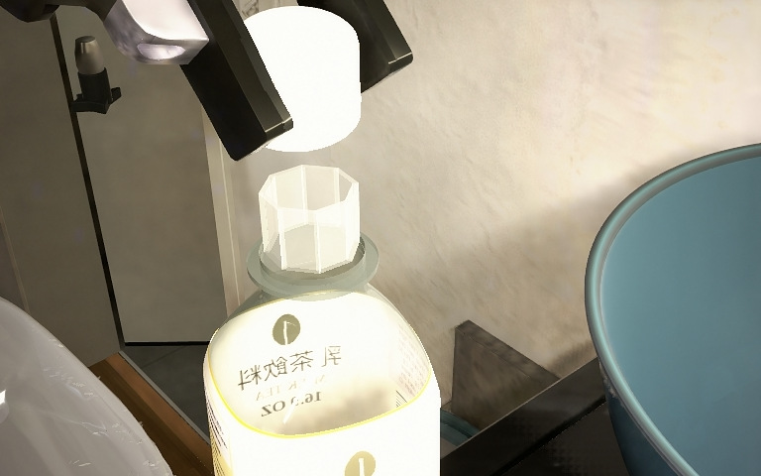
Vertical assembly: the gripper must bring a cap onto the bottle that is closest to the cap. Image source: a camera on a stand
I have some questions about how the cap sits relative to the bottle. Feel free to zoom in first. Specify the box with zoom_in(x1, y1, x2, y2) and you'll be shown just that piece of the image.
zoom_in(120, 0, 440, 320)
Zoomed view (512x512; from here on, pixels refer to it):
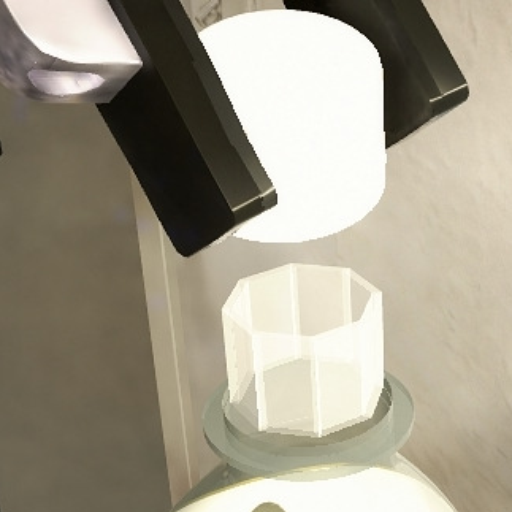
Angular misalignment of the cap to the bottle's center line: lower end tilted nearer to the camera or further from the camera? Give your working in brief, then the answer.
Lower end at (284, 179)
10 mm back along its center line: (280, 121)
If it were straight, that would be at (280, 114)
The difference has a component of 5.8 px nearer to the camera
At about 2.83 px/mm, that's 5.8 / 2.83 = 2.0 mm
Its tail end leans asin(2.0 / 10) = 12° that way, so its lower end points further from the camera
Answer: further
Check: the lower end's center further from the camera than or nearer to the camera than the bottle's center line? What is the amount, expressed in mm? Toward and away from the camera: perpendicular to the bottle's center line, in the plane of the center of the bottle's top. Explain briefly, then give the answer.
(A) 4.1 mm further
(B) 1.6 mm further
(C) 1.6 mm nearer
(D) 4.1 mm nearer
Lower end at (284, 179), bottle at (301, 299)
Gap along the axis ≈ 17.9 mm
Pushed straight on, it lands at (290, 286)
Its miss has a component of 13.6 px further from the camera
Scale that way ≈ 3.32 px/mm
Offset = 13.6 / 3.32 = 4.1 mm
Answer: A
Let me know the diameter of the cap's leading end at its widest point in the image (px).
202
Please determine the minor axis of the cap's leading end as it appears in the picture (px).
123
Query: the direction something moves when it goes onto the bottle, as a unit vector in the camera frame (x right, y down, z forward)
[0.00, 0.84, 0.55]
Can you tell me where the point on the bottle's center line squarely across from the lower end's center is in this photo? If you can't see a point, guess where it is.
(296, 191)
